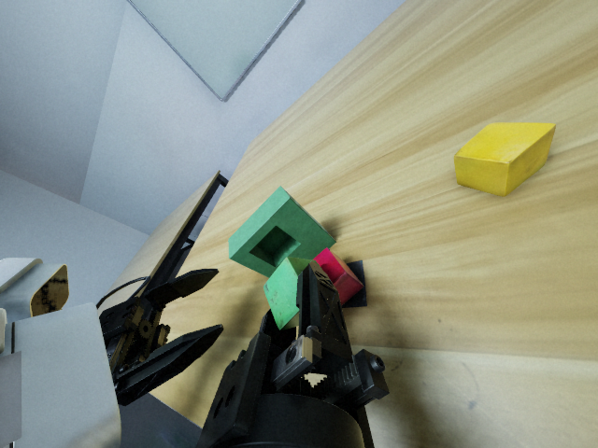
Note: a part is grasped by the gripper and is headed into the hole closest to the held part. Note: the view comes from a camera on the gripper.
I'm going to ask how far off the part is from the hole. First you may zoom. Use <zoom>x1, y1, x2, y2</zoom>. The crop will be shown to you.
<zoom>210, 190, 340, 320</zoom>
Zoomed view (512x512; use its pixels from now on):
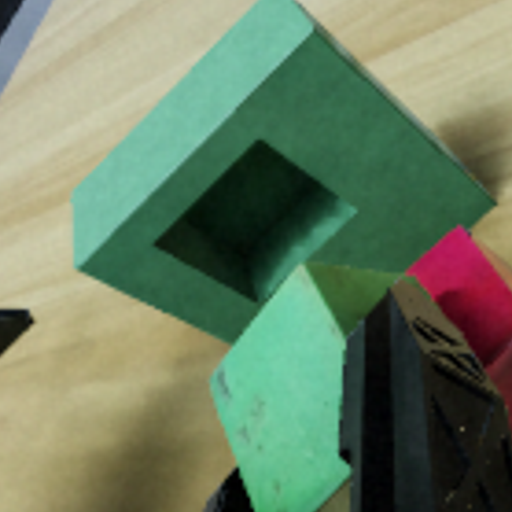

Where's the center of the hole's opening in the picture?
(259, 226)

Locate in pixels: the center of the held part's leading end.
(314, 324)

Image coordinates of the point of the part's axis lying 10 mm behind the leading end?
(333, 359)

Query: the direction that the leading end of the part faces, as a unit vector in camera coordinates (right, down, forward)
[-0.46, -0.62, 0.64]

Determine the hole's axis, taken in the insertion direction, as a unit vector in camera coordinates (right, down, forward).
[-0.34, -0.49, 0.80]

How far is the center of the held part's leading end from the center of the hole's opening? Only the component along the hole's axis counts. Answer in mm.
48.0 mm

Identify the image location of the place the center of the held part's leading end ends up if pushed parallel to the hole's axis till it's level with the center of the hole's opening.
(266, 207)

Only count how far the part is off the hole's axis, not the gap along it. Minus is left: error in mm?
4.0 mm

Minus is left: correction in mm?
-4.0 mm

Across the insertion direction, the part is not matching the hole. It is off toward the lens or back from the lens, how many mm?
Toward the lens, 5.7 mm.

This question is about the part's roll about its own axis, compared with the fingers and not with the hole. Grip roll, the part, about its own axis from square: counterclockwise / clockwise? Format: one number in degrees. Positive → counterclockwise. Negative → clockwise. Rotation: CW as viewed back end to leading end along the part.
-1

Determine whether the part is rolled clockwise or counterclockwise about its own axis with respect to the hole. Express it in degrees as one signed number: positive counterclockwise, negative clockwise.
+14

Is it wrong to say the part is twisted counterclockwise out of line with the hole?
No

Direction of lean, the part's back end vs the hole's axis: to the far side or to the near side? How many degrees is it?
13° to the far side
